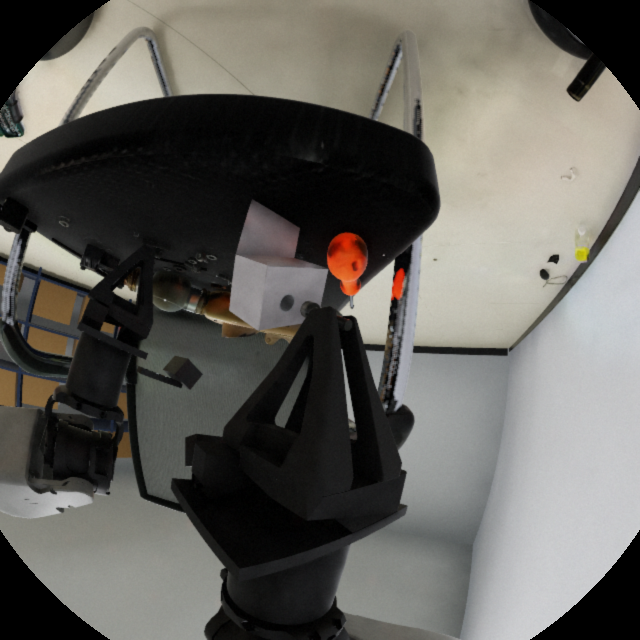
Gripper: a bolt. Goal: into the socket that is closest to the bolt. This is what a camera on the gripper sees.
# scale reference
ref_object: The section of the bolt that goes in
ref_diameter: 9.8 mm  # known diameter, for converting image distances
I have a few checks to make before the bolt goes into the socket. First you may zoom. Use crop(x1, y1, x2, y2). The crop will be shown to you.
crop(260, 260, 360, 360)
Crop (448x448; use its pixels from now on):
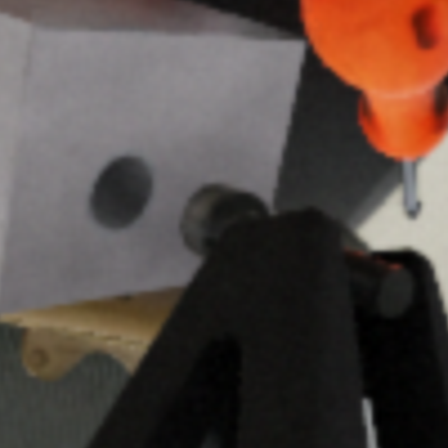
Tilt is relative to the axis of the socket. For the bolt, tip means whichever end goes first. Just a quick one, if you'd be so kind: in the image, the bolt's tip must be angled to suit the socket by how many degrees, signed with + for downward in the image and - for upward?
-3°
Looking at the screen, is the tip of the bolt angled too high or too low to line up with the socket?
Too low
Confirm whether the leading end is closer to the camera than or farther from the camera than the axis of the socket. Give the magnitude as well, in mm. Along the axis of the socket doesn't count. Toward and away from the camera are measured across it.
Farther, 3.6 mm
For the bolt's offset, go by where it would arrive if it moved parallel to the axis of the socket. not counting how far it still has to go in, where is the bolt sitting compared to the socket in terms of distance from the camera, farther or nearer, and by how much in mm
farther, 3.6 mm
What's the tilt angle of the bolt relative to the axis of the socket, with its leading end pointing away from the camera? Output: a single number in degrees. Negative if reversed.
11
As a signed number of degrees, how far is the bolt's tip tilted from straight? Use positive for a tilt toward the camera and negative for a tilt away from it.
-11°
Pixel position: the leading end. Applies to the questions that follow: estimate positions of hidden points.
(209, 219)
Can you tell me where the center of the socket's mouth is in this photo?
(122, 193)
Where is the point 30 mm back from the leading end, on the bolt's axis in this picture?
(377, 285)
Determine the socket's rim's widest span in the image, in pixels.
80 px
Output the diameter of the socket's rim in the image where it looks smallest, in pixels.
56 px
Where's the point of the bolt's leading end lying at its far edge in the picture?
(236, 232)
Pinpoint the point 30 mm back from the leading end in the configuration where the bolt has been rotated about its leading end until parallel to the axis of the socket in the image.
(399, 310)
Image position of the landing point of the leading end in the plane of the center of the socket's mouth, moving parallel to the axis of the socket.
(146, 188)
